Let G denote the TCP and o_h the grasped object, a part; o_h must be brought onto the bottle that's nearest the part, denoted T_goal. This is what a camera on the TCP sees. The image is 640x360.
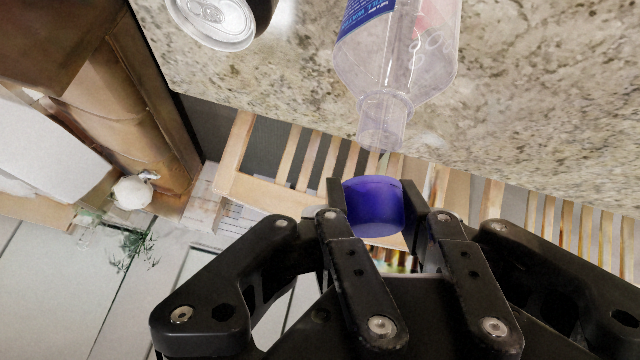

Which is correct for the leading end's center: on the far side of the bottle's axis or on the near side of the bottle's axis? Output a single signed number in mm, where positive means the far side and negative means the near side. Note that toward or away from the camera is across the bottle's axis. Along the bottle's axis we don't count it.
-2

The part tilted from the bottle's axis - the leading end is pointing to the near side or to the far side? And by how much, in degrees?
Far side, 0.5 deg

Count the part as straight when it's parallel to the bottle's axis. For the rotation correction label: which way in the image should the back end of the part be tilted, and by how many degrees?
Left, 13.1°
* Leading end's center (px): [369, 188]
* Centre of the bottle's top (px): [378, 141]
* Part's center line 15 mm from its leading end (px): [371, 216]
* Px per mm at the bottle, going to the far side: 1.0
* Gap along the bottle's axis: 29 mm
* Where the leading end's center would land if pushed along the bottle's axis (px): [378, 139]
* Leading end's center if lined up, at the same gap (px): [369, 189]
